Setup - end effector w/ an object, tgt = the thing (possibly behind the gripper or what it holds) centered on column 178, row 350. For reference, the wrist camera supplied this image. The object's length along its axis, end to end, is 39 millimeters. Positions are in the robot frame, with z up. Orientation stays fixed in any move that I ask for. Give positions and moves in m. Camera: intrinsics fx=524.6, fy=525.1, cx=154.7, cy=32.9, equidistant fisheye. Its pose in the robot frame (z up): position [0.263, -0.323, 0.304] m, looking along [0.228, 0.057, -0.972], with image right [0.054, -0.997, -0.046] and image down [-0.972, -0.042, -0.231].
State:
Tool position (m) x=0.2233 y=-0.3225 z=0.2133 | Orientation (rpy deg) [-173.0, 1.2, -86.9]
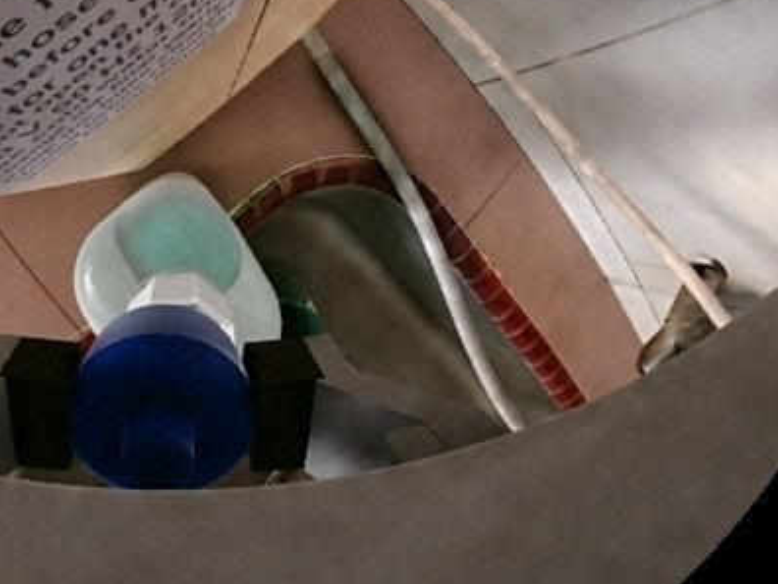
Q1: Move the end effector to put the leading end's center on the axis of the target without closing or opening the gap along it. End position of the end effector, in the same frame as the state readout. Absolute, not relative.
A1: x=0.2271 y=-0.3250 z=0.2133
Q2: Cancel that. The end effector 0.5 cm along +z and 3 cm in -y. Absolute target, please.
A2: x=0.2233 y=-0.3525 z=0.2183
